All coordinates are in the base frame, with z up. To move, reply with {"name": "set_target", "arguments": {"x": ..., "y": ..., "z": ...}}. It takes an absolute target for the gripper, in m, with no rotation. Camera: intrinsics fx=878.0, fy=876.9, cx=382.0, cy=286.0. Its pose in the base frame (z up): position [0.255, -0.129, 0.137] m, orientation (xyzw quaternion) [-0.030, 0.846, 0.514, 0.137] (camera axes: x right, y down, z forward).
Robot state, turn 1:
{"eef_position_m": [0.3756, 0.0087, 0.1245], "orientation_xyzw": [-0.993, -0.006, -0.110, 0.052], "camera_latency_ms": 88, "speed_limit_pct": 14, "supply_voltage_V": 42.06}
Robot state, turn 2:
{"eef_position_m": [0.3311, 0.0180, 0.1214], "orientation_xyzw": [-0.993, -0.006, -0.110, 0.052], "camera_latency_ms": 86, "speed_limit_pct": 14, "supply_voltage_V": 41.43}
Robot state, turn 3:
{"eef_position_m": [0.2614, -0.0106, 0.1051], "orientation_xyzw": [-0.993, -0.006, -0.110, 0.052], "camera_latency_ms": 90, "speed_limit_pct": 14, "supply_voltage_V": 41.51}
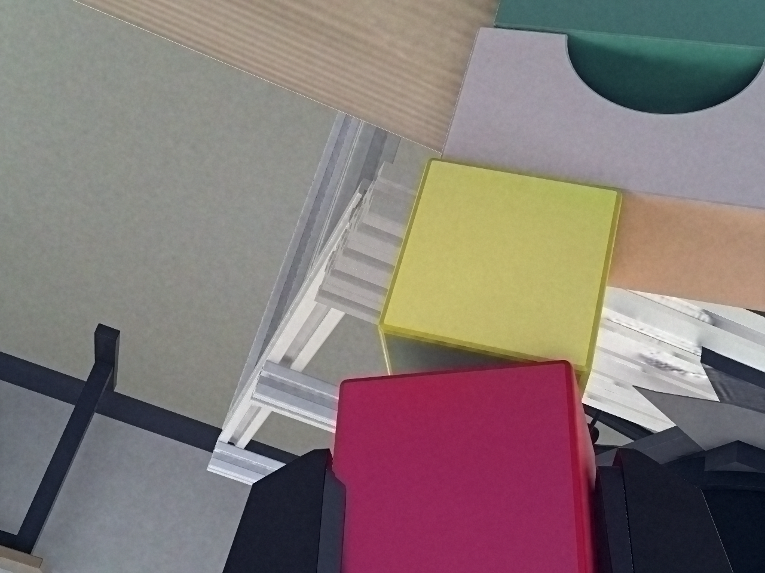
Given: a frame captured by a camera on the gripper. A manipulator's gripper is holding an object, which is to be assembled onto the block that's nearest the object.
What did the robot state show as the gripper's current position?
[0.2614, -0.0106, 0.1051]
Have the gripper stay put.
{"name": "set_target", "arguments": {"x": 0.2614, "y": -0.0106, "z": 0.1051}}
